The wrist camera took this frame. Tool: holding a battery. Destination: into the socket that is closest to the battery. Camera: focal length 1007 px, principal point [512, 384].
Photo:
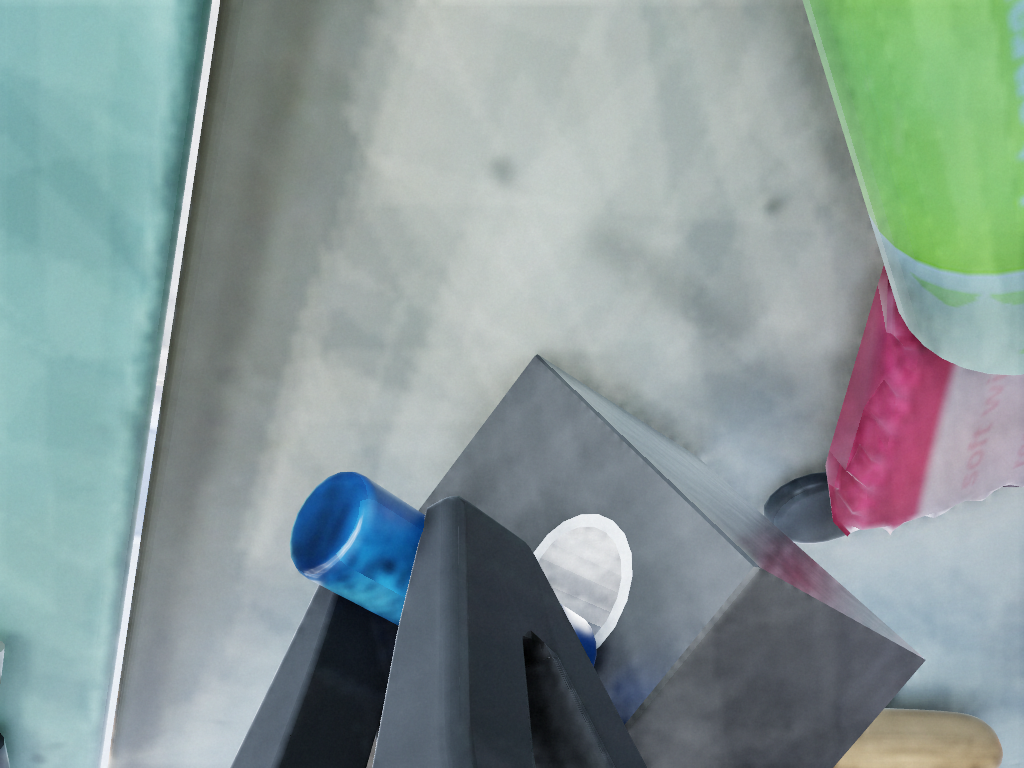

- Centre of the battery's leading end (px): [564, 659]
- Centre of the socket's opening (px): [572, 587]
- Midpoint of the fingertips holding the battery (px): [431, 544]
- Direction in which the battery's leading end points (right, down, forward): [0.55, 0.48, 0.68]
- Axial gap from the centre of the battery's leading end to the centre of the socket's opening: 2.0 mm
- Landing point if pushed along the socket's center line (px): [575, 663]
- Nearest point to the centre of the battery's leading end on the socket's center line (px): [561, 583]
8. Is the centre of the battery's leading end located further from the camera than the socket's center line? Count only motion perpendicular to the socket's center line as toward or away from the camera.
No
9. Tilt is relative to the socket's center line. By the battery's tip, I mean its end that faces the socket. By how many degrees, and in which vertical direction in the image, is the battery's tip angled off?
6° down
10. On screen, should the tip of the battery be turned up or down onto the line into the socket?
up
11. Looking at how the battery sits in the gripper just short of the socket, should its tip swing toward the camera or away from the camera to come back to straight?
Its tip should swing 7° toward the camera.
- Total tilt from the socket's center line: 9°
